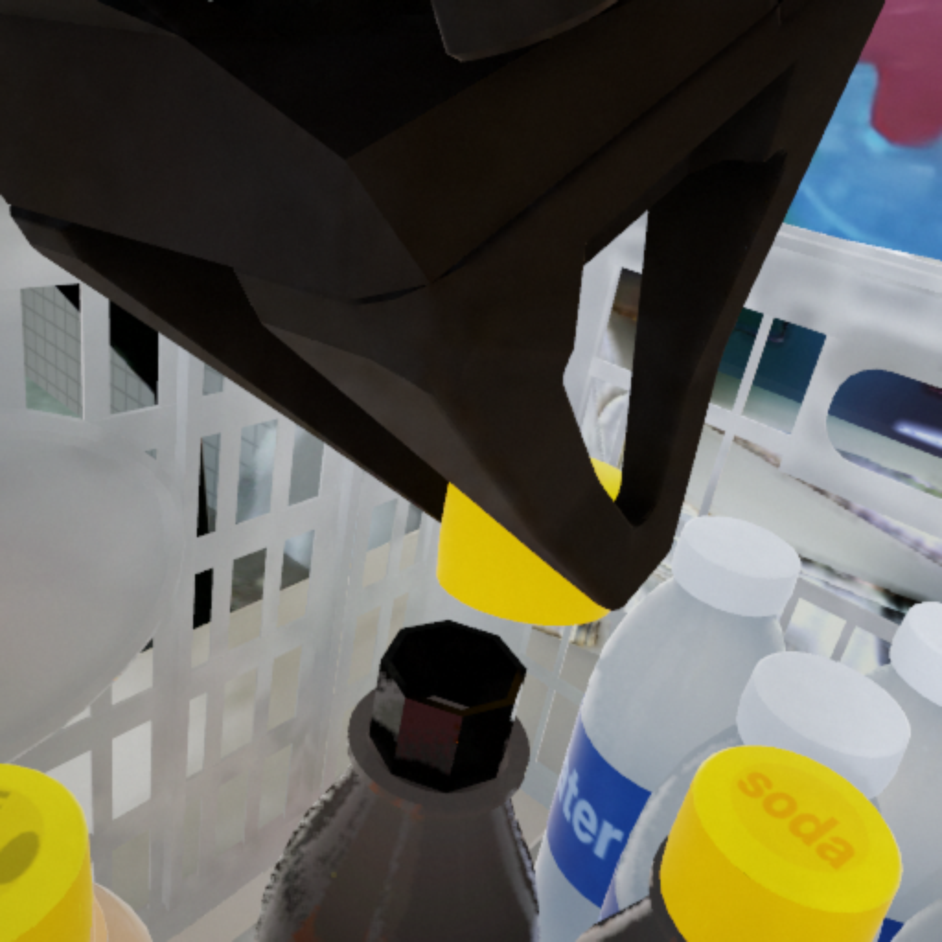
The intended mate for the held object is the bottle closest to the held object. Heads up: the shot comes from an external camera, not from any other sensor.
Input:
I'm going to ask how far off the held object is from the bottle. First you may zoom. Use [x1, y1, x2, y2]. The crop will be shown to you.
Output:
[320, 390, 730, 800]
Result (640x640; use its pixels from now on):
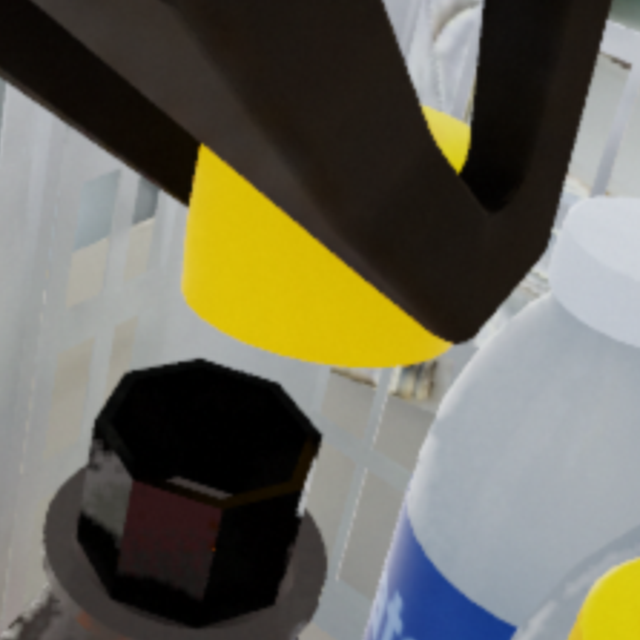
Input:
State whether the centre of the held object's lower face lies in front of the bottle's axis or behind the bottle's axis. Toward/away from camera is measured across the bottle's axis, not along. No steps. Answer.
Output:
Behind
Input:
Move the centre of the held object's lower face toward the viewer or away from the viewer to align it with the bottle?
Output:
Toward
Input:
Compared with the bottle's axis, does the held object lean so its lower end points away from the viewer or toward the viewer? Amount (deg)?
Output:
Toward, 9°
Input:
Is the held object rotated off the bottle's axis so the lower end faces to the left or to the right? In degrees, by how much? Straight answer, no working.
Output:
Right, 3°
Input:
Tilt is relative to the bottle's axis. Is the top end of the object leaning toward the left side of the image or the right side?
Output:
Left side
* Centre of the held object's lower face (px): x=319, y=302
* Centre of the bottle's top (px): x=210, y=428
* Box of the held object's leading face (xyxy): [180, 248, 458, 368]
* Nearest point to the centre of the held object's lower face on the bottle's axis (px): x=234, y=312
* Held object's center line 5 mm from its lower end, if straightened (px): x=329, y=259
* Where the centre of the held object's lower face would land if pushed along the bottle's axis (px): x=292, y=415
